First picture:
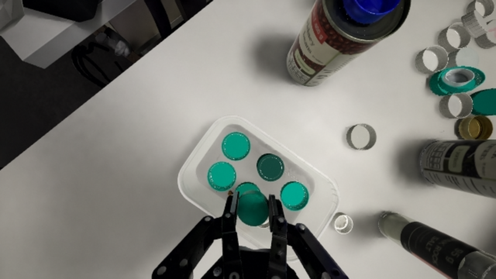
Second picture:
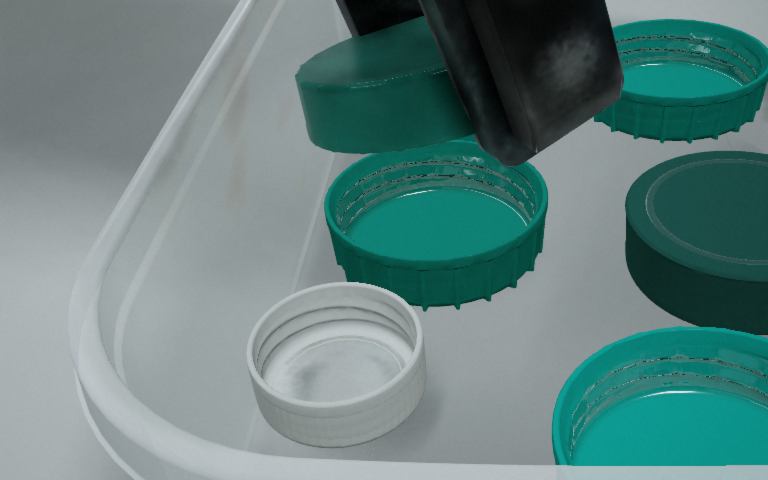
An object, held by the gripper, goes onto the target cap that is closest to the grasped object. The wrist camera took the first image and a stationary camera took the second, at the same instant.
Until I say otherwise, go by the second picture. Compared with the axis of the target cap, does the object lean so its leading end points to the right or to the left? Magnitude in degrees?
Right, 8.5°

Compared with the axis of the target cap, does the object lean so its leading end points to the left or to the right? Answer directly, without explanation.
Right
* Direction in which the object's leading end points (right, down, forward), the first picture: [0.21, -0.03, 0.98]
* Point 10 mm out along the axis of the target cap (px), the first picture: (247, 200)

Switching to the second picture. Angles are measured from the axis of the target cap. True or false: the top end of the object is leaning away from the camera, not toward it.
True
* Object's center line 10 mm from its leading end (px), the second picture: (419, 43)
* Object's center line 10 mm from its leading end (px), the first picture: (252, 209)
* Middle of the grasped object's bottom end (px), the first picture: (253, 206)
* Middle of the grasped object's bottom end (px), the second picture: (433, 103)
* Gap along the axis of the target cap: 0.0223 m
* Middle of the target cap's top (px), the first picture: (247, 197)
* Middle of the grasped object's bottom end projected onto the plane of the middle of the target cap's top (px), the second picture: (440, 216)
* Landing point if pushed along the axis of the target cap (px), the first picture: (252, 199)

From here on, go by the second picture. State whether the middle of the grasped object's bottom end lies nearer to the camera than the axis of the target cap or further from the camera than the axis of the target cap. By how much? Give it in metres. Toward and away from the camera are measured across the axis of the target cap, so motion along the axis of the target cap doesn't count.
Nearer, 0.0077 m
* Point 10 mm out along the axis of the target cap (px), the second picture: (431, 146)
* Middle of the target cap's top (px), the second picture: (434, 193)
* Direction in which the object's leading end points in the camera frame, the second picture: [0.23, 0.88, 0.40]
